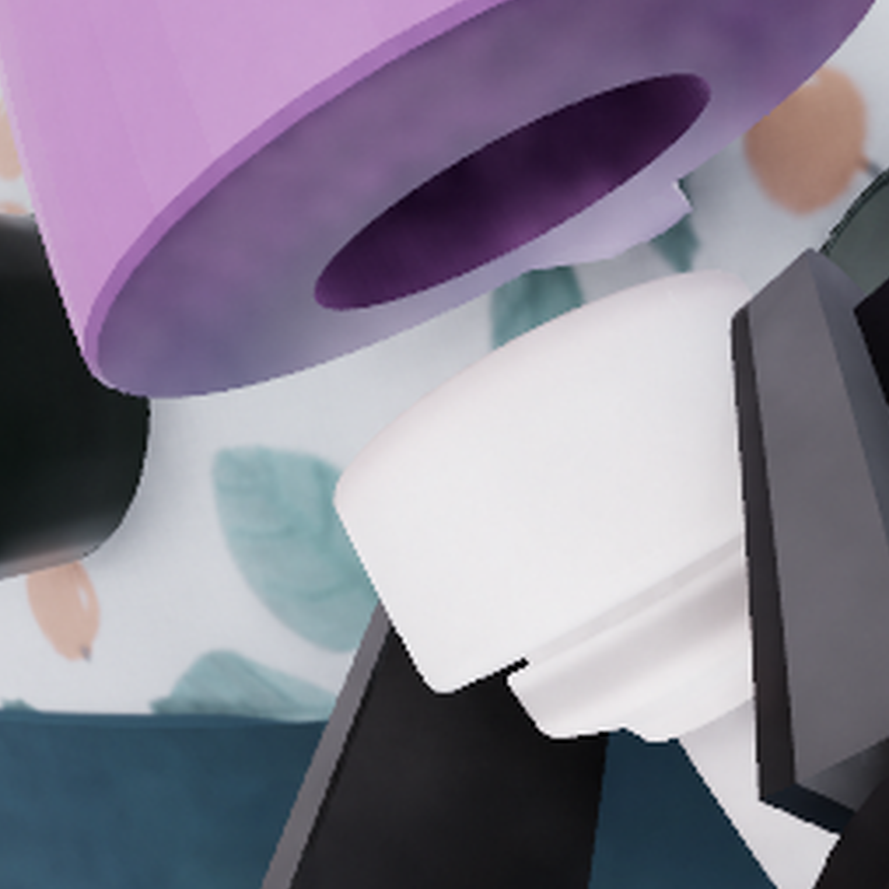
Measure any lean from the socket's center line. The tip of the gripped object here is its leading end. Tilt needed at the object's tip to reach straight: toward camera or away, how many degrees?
Toward, 15°
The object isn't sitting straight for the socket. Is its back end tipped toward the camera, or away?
Toward
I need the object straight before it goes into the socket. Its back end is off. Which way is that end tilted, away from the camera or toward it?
Toward the camera.
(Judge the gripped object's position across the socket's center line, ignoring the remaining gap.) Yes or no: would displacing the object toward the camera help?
No
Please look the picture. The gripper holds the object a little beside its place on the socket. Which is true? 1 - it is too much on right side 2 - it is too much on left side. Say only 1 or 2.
2
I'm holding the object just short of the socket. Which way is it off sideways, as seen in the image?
Left.
